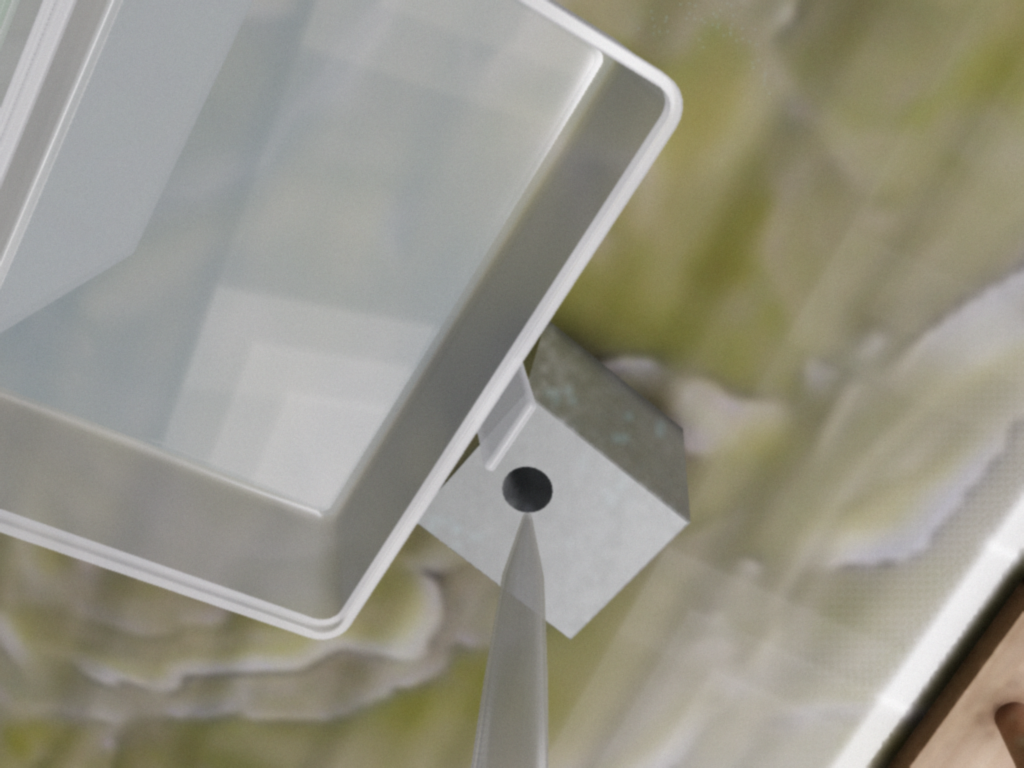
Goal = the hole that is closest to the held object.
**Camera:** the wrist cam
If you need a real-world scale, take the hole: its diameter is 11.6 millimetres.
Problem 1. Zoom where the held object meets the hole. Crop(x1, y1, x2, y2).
crop(450, 430, 630, 610)
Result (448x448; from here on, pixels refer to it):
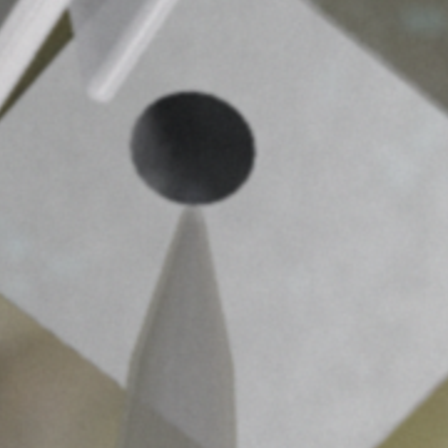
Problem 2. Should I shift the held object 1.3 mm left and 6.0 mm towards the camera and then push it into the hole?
No. Swing the held object's back end 3° left and 8° away from the camera, pivoting on its leading end. Then make that move, and guide it straight in.
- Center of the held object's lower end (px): (192, 215)
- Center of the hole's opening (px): (192, 148)
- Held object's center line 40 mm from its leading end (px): (180, 393)
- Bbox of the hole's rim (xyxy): [129, 91, 255, 205]
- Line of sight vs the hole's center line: 27°
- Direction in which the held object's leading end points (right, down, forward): [0.04, -0.23, 0.97]
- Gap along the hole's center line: 1.3 mm
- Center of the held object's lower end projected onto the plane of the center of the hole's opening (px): (193, 208)
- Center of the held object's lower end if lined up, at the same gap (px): (191, 155)
